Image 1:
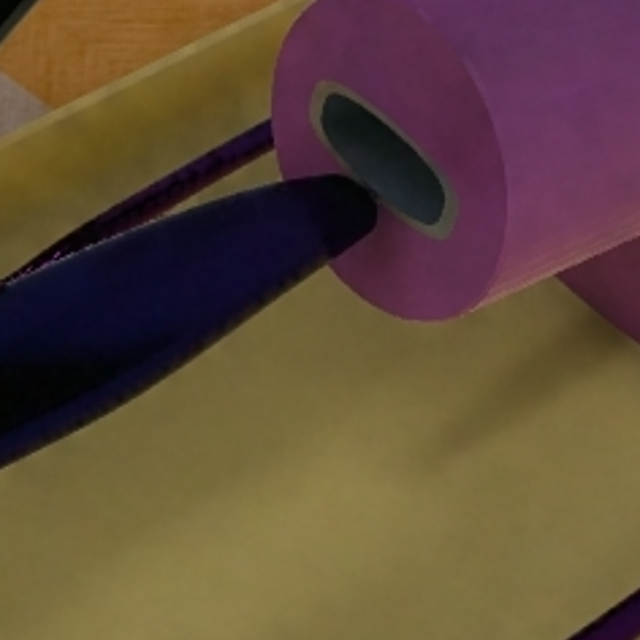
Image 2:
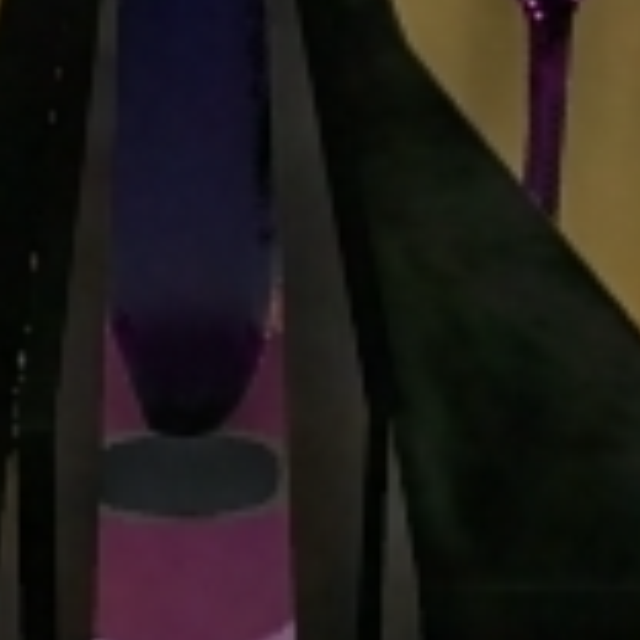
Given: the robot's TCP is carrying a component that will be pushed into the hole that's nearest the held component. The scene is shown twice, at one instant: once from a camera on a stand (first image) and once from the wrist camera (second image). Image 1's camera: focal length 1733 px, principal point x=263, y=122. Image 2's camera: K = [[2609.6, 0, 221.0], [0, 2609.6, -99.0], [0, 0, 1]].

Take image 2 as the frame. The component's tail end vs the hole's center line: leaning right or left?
right

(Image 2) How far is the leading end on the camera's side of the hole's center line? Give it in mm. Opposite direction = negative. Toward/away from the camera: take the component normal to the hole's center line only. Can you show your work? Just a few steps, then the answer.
Image 2: leading end at x=184, y=427, hole at x=184, y=474
Image 1: leading end at x=368, y=193, hole at x=380, y=157
Let g be the gap along the axis, d the offset away from image 2's camera, and s the offset to the right in image 2
s ≈ 0.5 mm
In image 2 it looks 4.7 mm out along the axis: 0.28 g + 0.96 d = 4.7
In image 1 it looks 2.5 mm out along the axis: 0.78 g + 0.42 d + 0.46 s = 2.5
Solving: g = 0.3 mm, d = 4.8 mm
=> -4.8

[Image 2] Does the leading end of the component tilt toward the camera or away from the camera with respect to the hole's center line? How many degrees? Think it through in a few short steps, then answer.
Leading end at x=184, y=427
50 mm back along its center line: x=181, y=167
If it were straight, that would be at x=163, y=252
The difference has a component of 86.1 px away from the camera
At about 10.83 px/mm, that's 86.1 / 10.83 = 8.0 mm
Its tail end leans asin(8.0 / 50) = 9° that way, so its leading end points toward the camera
=> 9° toward

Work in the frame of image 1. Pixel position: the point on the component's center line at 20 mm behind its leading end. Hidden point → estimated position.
x=214, y=269

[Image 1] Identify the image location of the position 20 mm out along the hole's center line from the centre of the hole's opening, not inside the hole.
x=232, y=212

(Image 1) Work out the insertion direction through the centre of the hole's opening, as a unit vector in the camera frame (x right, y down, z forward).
[0.77, -0.25, 0.58]

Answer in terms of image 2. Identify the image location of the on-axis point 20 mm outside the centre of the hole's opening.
x=177, y=415

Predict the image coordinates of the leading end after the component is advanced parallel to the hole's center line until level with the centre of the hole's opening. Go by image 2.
x=184, y=428

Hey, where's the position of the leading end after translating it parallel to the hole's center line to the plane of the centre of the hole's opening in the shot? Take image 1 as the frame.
x=371, y=193

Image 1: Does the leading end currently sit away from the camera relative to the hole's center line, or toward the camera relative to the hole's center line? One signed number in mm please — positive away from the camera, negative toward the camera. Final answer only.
3.6

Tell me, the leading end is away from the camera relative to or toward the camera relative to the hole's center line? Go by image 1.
away
